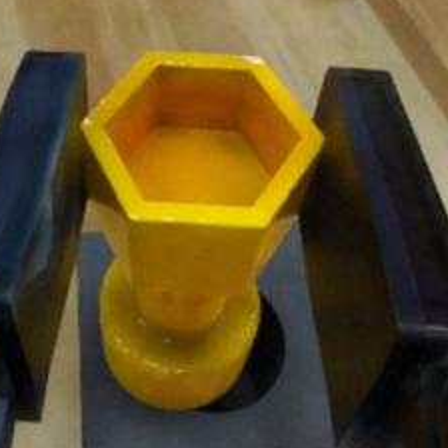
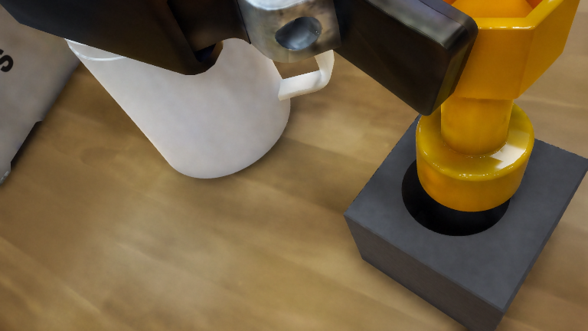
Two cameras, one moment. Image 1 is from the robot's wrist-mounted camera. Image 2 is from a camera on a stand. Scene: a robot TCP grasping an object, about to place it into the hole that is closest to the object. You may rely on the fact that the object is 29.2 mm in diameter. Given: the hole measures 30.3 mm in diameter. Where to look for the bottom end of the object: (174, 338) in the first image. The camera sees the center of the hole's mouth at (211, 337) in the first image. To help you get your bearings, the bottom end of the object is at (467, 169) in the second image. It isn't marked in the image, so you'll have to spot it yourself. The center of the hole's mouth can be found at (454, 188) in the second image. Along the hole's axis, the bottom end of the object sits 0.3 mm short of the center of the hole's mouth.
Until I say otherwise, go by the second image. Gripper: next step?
Move the object 3.3 mm left and 6.8 mm towards the camera. Then slide it straight in.
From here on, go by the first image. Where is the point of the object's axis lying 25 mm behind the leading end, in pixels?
(181, 286)
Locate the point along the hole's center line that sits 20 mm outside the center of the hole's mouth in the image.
(222, 297)
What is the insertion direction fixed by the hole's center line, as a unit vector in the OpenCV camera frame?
[0.01, 0.54, 0.84]
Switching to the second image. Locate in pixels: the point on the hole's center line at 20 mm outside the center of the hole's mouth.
(456, 152)
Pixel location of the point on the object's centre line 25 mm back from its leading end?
(473, 119)
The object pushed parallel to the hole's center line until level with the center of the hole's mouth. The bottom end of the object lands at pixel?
(467, 169)
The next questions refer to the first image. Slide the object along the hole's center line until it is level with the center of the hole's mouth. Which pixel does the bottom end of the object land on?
(174, 339)
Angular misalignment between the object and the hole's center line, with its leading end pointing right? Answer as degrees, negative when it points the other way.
0
